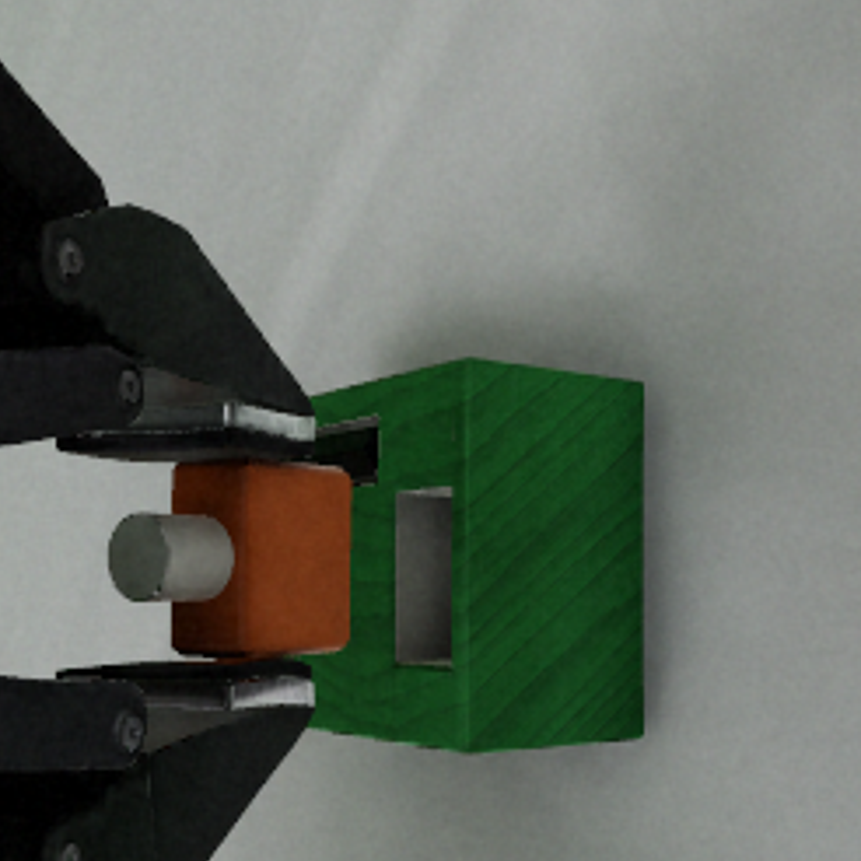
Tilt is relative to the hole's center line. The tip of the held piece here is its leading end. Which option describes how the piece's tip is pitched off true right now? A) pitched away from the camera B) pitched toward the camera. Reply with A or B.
A
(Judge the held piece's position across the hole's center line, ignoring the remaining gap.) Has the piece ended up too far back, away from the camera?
No
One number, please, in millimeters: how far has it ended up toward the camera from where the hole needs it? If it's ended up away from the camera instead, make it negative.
+8.0 mm
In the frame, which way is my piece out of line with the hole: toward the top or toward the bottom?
top
